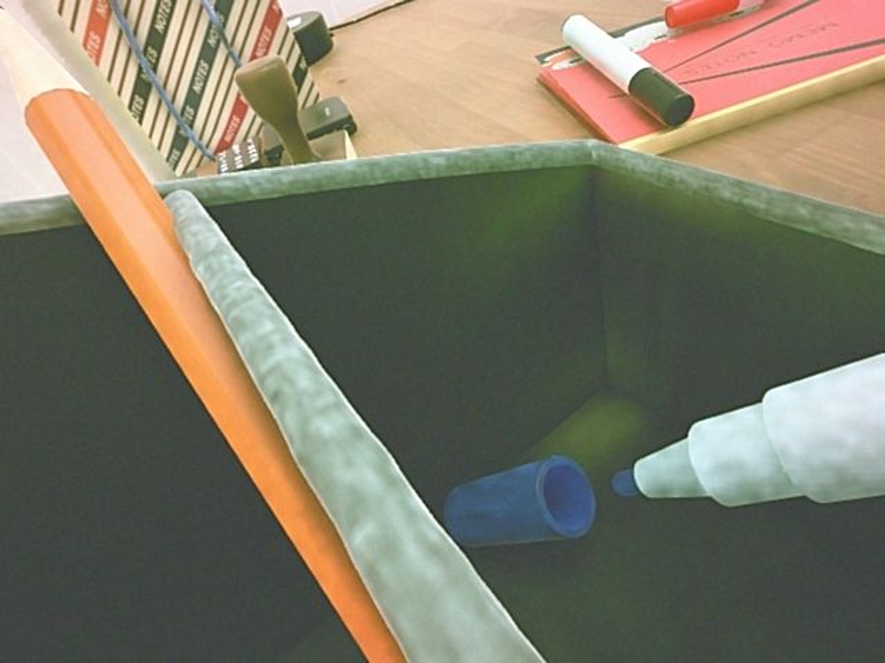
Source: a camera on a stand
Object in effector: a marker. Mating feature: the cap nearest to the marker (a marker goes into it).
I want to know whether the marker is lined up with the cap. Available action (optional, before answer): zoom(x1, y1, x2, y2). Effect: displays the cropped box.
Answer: zoom(500, 320, 800, 620)
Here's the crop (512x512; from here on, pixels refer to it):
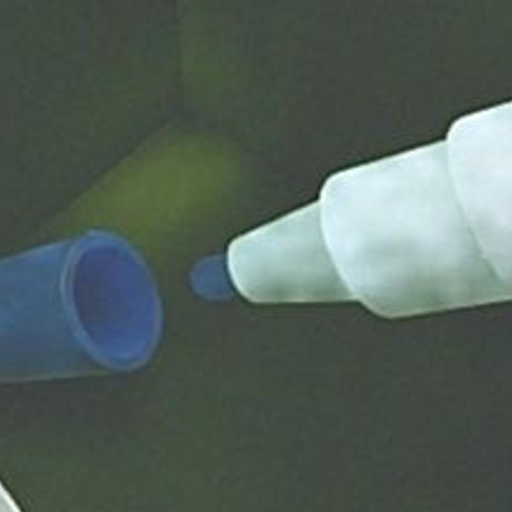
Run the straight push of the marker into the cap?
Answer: Yes. It's lined up and straight, so slide it straight in.
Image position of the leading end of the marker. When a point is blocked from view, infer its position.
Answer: (200, 281)
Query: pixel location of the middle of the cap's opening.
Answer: (114, 299)
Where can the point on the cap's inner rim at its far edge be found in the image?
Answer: (150, 291)
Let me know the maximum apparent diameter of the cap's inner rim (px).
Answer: 117 px
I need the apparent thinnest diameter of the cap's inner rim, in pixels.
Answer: 76 px
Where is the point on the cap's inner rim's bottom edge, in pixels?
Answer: (129, 357)
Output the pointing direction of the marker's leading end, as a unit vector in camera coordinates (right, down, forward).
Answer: [-0.52, 0.41, 0.75]
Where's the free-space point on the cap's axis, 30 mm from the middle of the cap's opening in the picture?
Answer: (367, 250)
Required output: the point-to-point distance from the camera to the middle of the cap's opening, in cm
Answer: 10.2 cm
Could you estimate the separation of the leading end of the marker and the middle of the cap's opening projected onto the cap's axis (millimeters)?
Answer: 12.5 mm
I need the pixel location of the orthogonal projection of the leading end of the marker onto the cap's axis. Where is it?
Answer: (203, 281)
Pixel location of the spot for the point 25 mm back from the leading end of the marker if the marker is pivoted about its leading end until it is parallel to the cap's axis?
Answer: (456, 231)
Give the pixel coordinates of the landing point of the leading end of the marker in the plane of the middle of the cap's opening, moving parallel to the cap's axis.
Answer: (111, 298)
